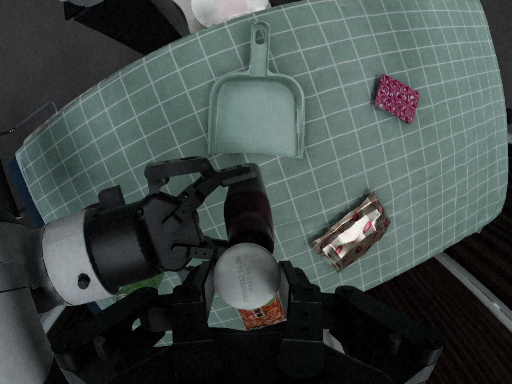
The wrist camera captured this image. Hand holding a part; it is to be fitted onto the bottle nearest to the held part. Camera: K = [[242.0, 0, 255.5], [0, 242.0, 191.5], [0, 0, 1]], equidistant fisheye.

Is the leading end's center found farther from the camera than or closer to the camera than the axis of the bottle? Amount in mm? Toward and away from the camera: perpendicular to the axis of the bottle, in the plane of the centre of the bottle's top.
Farther, 3 mm

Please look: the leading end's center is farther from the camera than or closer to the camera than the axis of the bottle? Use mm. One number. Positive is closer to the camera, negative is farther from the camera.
-3

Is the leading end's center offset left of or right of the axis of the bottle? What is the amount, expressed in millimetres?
Left, 3 mm

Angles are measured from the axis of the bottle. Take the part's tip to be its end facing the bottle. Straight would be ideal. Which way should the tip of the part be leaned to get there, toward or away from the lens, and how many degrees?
Toward the lens, 27°
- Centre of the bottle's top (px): (250, 248)
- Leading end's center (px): (247, 273)
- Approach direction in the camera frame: [-0.05, -0.32, 0.95]
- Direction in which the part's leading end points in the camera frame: [-0.03, 0.16, 0.99]
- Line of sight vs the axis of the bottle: 32°
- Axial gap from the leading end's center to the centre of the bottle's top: 27 mm
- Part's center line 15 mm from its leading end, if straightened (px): (247, 288)
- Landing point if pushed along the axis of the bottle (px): (246, 252)
